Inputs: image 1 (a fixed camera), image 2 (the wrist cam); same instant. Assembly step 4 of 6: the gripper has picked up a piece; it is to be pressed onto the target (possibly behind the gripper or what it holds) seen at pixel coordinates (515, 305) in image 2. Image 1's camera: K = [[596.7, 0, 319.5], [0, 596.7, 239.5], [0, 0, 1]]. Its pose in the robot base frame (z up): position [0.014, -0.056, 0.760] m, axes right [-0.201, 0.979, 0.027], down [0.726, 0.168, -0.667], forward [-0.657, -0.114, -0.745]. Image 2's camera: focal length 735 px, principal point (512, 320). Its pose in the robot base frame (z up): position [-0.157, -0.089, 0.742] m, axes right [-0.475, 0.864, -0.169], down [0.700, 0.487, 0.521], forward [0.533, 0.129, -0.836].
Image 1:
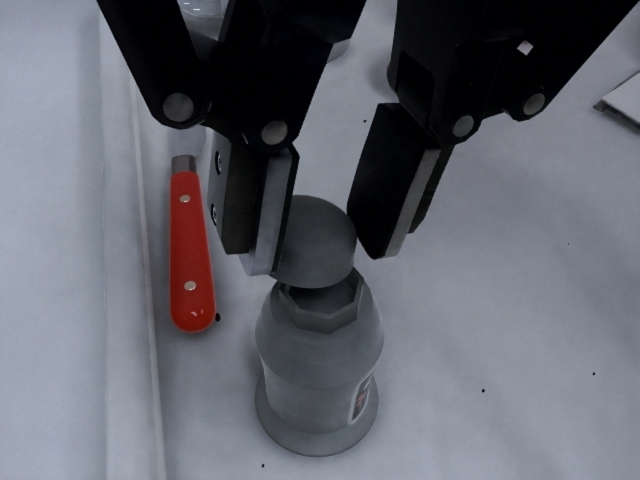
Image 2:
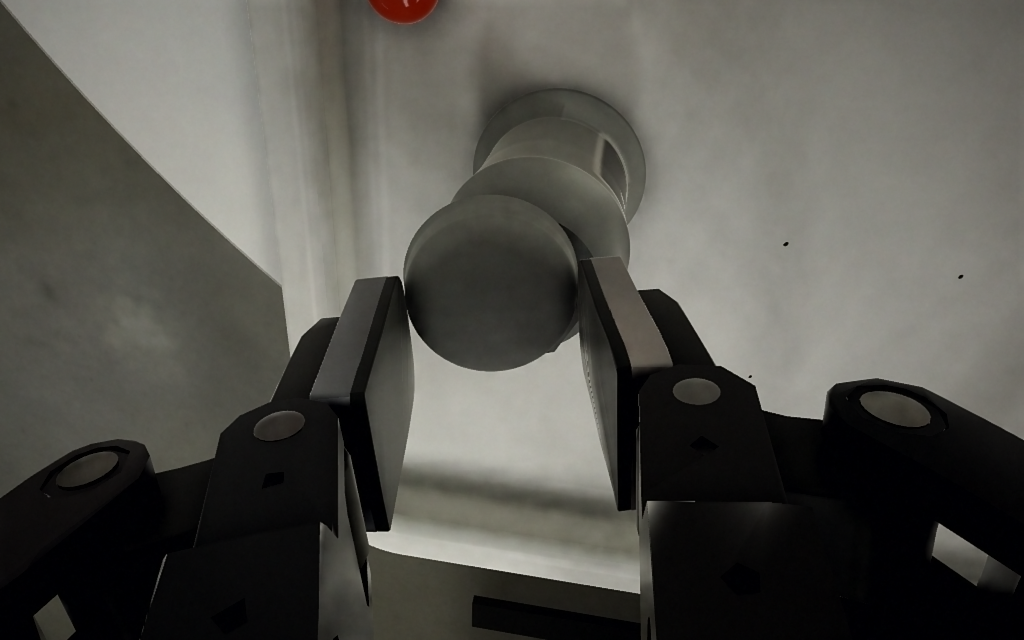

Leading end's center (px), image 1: (302, 249)
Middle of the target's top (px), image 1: (322, 283)
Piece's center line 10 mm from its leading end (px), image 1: (308, 222)
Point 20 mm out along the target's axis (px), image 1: (324, 235)
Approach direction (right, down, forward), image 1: [-0.03, 0.67, 0.74]
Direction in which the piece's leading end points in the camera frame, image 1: [-0.20, 0.74, 0.64]
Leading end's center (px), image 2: (490, 278)
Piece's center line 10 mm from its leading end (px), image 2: (491, 305)
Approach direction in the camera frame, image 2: [0.17, -0.52, 0.84]
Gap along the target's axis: 0.0061 m
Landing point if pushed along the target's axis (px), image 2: (497, 262)
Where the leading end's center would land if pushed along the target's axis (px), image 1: (302, 263)

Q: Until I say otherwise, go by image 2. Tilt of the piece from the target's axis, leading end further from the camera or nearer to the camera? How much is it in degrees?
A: Further, 7.3°

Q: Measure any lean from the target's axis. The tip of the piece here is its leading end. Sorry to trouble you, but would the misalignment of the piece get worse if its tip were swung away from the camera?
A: Yes

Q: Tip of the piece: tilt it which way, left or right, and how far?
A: 9.8° to the right

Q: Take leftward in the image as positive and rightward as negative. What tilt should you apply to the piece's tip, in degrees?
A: -9.8°

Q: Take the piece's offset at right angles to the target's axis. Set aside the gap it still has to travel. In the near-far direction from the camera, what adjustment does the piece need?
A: Move it farther from the camera.

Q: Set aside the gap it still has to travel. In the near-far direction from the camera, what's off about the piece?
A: It's too near the camera.

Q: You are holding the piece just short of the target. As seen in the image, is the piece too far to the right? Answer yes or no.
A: No

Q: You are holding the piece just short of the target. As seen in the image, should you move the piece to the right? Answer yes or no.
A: Yes

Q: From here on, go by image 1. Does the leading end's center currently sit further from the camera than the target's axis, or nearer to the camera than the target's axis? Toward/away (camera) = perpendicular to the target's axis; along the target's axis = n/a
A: Further

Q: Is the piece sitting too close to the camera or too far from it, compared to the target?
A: Too far

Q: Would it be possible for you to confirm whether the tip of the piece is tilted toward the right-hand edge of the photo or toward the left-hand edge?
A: It is tilted toward the left-hand edge.

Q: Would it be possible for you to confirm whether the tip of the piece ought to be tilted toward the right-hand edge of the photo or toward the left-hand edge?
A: It ought to be tilted toward the right-hand edge.

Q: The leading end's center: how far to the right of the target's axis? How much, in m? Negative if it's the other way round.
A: -0.0058

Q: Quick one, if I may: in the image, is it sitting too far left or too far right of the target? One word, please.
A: left
